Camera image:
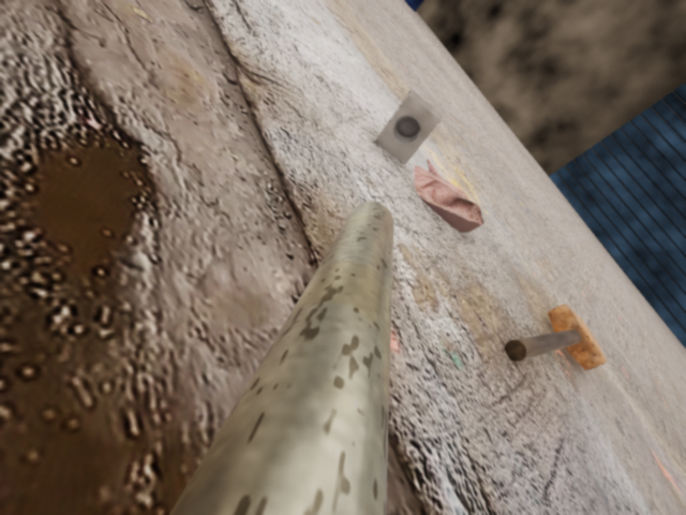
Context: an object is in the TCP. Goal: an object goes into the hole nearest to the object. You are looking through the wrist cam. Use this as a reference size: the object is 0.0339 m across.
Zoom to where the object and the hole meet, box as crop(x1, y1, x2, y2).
crop(180, 40, 500, 360)
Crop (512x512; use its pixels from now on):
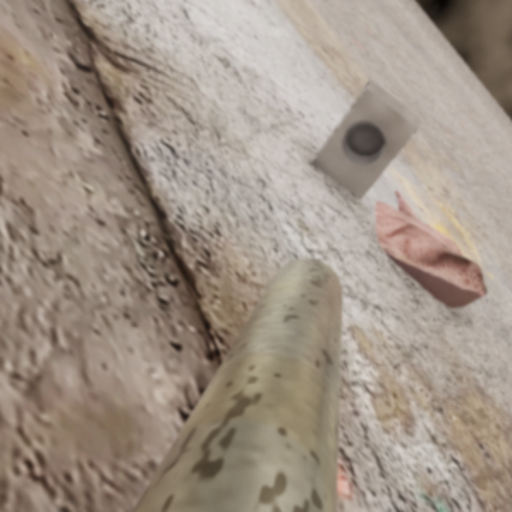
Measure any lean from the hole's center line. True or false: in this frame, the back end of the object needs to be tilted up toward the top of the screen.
False
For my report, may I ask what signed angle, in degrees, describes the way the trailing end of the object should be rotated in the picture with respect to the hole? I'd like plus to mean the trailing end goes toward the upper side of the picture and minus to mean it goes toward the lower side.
-14.6°
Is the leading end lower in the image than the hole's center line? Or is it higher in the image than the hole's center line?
lower
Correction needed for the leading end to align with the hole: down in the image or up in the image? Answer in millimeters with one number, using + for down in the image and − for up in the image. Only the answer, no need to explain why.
-4.5
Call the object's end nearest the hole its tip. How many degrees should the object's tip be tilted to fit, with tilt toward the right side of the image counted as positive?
4.6°
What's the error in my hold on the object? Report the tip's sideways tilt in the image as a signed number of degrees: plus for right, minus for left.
-4.6°
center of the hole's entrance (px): [363, 144]
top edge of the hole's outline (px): [365, 122]
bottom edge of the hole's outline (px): [361, 165]
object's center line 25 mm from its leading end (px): [301, 307]
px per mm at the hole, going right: 1.2
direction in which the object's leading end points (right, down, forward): [0.14, -0.31, 0.94]
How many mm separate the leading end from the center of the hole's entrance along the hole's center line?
Unclear from nearly end-on: about 245 to 298 mm. A look from the side would settle it.
